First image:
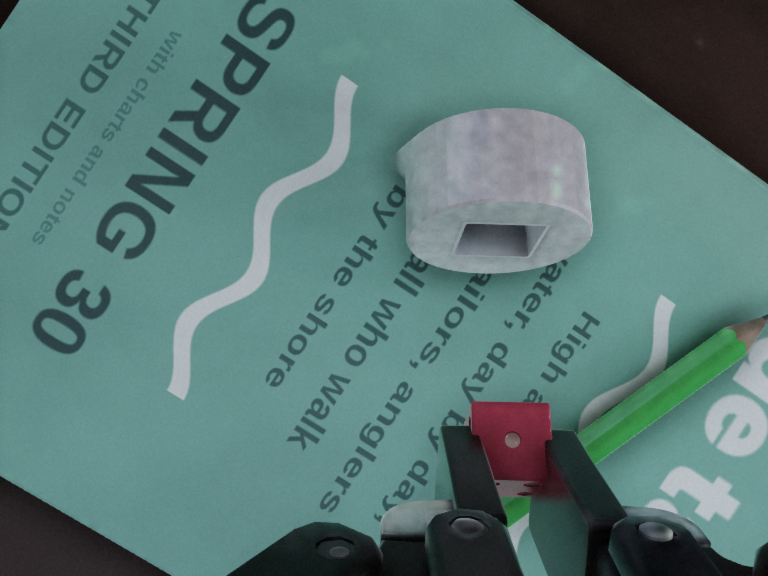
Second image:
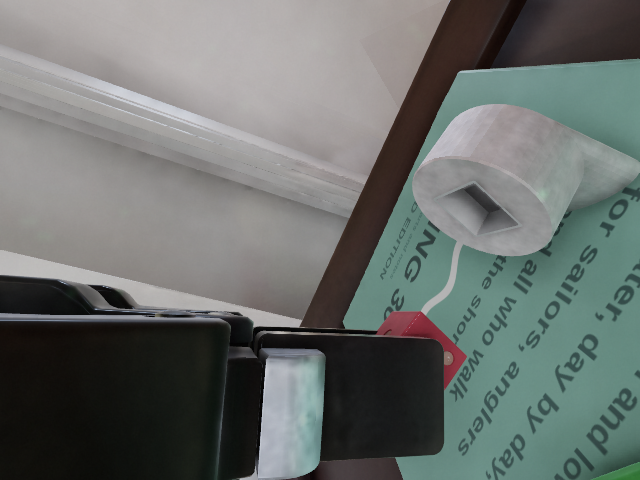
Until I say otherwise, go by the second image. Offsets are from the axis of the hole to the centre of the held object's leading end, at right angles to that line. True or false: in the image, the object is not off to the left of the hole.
True
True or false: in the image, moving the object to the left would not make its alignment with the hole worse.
True
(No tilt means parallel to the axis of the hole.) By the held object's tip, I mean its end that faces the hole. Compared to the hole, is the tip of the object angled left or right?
Right.
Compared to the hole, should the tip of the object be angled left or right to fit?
Left.
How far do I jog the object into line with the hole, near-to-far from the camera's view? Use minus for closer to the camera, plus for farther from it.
-1.8 mm
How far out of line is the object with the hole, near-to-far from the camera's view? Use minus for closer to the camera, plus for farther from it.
+1.8 mm
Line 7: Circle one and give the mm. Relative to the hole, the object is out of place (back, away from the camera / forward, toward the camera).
Back, away from the camera, 1.8 mm
